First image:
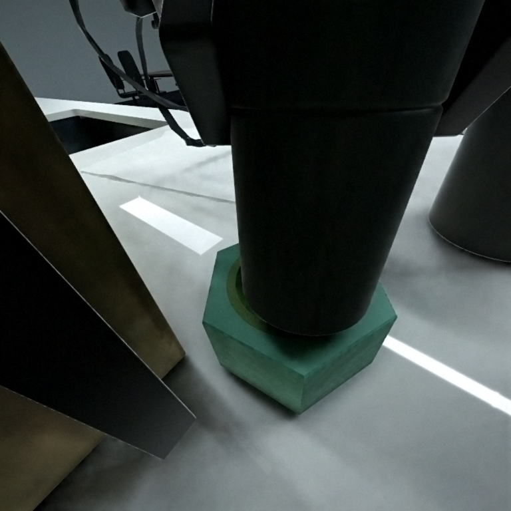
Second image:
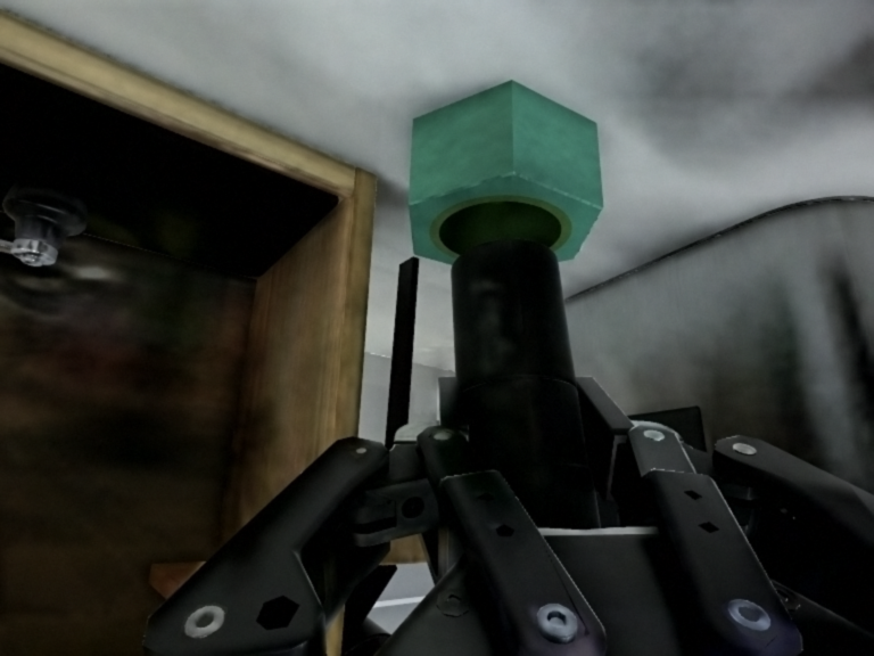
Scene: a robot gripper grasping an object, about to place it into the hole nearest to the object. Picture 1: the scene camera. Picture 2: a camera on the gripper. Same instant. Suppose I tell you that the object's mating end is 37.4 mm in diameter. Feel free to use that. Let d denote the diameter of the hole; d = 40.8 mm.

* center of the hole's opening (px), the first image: (291, 277)
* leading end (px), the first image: (303, 284)
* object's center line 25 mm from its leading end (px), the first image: (313, 208)
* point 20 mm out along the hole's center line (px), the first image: (292, 232)
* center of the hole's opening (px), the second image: (499, 234)
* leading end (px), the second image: (503, 268)
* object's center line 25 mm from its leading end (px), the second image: (510, 333)
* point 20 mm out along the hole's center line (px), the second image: (499, 289)
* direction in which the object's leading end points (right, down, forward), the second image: [-0.03, -0.91, 0.41]
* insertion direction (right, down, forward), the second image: [0.03, -0.95, 0.31]
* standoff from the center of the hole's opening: 7.7 mm
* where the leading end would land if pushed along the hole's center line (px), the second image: (503, 248)
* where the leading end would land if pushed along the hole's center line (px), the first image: (302, 299)
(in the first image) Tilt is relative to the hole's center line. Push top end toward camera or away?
toward
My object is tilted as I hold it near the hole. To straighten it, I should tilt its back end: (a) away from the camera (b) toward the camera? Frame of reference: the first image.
b
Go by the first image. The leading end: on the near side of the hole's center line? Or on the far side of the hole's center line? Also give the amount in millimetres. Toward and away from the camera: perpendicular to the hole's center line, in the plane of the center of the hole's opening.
9.6 mm to the near side
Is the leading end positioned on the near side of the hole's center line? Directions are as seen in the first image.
yes
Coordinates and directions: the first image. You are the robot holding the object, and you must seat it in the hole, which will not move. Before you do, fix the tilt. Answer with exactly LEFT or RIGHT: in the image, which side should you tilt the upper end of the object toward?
LEFT
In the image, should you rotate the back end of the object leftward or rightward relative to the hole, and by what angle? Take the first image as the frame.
Leftward, 3°
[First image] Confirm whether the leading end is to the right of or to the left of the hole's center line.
right
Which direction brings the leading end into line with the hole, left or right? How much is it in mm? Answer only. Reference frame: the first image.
4.0 mm left
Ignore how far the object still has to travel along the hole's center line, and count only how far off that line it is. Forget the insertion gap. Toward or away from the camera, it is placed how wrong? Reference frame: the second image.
Too far away from the camera
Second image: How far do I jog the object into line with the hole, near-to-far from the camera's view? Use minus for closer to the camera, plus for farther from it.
-10.3 mm
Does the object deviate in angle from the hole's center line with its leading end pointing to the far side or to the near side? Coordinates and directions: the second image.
far side
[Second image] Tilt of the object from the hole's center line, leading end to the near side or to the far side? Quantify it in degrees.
6° to the far side
